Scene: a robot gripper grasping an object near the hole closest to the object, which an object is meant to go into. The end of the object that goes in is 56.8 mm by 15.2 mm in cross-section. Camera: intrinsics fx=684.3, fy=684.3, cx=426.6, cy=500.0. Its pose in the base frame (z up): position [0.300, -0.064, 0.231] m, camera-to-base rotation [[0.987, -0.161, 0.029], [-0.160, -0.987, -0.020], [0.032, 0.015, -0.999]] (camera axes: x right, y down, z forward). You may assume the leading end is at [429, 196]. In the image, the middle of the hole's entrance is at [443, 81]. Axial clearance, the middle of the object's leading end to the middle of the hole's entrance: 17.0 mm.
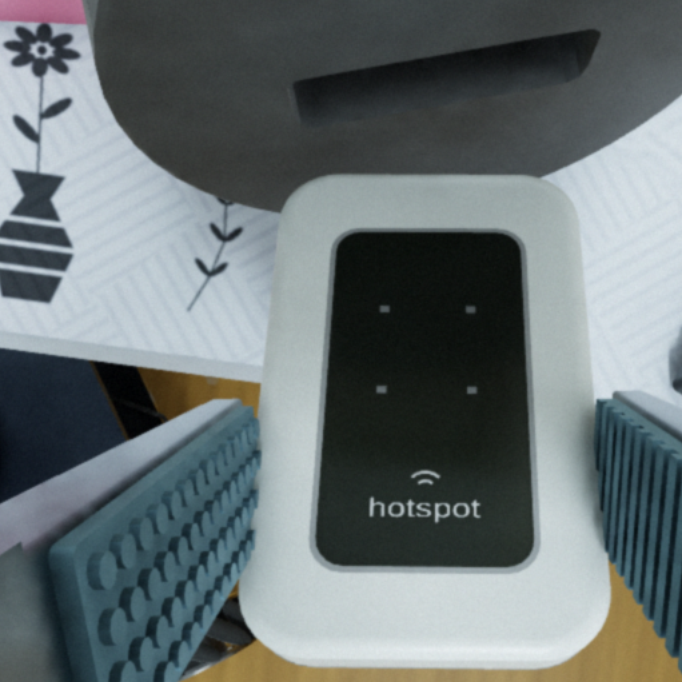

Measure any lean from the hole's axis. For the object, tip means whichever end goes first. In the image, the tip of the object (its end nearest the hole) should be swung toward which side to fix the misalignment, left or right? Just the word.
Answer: left
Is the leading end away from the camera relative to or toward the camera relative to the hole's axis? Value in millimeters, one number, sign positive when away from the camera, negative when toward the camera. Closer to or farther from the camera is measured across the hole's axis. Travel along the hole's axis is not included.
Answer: 8.0
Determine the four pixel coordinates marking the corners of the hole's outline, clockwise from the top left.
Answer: [284, 82], [605, 26], [581, 80], [298, 130]
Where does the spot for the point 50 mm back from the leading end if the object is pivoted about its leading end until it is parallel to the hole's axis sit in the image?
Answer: [476, 440]
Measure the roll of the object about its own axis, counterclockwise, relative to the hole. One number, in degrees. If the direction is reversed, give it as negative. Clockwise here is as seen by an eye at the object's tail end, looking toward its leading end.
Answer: 0.2
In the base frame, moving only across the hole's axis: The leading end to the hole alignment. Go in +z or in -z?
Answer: +z
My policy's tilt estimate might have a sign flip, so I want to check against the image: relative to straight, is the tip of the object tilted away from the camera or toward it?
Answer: The tip is tilted away from the camera.
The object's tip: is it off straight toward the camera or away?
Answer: Away, by 23.5°.
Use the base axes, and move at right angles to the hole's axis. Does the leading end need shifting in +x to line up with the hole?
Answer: Yes
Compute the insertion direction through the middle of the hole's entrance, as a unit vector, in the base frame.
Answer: [-0.03, 1.00, 0.00]
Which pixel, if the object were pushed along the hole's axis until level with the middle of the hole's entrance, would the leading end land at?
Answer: [413, 112]
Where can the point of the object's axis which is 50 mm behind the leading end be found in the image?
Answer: [426, 417]
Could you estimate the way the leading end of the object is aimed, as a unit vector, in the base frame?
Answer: [0.17, 0.91, -0.37]
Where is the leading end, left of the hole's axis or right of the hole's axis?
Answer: Left
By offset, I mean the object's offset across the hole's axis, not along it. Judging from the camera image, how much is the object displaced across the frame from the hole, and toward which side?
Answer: 6.8 mm toward the left
